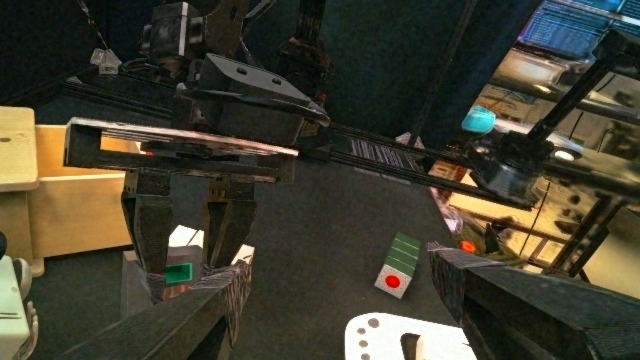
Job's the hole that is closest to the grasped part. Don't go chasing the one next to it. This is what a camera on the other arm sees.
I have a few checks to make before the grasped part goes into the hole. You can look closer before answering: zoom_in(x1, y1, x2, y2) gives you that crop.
zoom_in(120, 250, 220, 350)
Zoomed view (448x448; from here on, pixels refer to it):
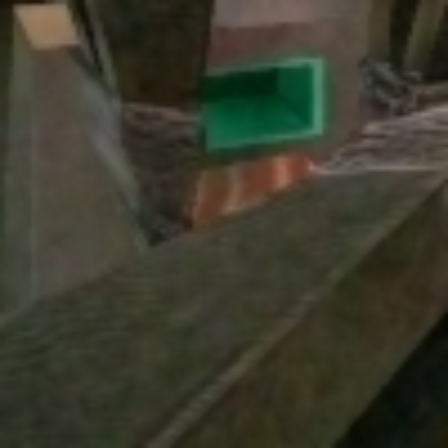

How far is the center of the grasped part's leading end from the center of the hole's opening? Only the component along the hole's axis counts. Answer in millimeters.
Can't tell exactly at this size: probably 2 to 36 mm. A closer look would settle it.

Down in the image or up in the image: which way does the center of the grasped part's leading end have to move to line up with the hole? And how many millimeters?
12.8 mm up
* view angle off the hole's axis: 17.8°
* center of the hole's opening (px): (232, 106)
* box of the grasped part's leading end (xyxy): [147, 150, 304, 240]
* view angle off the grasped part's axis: 17.5°
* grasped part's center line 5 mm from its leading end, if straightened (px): (233, 202)
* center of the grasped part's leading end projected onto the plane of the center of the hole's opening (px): (218, 180)
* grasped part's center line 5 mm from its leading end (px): (233, 201)
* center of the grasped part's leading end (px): (227, 194)

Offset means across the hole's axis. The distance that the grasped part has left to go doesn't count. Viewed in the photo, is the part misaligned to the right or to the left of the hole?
Left

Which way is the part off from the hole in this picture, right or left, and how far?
Left, 2.5 mm
